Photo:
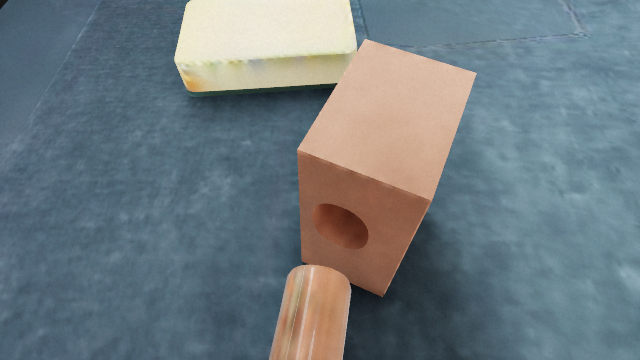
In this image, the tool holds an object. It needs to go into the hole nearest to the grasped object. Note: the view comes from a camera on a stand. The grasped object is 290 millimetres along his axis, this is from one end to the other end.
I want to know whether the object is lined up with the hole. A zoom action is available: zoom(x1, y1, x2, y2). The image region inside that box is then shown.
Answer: zoom(170, 90, 440, 360)
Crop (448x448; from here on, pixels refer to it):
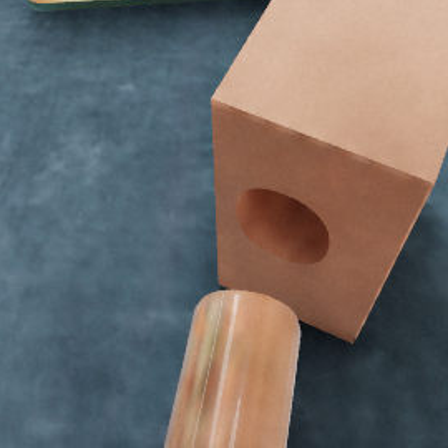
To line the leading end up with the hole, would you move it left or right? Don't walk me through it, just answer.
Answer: Left
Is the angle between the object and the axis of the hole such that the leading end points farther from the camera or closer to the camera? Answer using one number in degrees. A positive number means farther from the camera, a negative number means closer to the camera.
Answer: 6
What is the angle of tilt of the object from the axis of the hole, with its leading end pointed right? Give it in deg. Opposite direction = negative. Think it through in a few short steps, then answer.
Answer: Leading end at (248, 319)
20 mm back along its center line: (229, 422)
If it were straight, that would be at (203, 415)
The difference has a component of 26.6 px right
At about 5.55 px/mm, that's 26.6 / 5.55 = 4.8 mm
Its back end leans asin(4.8 / 20) = 14° that way, so its leading end points left
So: -14
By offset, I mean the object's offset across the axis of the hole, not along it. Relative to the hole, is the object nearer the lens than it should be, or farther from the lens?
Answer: Nearer
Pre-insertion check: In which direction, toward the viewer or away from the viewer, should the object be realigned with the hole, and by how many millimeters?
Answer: Away from the viewer, 5.4 mm
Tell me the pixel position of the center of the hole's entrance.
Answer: (281, 228)
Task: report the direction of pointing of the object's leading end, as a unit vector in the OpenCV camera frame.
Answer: [0.17, -0.78, 0.60]
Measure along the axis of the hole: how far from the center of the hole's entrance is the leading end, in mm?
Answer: 23.6 mm
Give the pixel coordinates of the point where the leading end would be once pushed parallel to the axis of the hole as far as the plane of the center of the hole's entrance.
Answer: (293, 222)
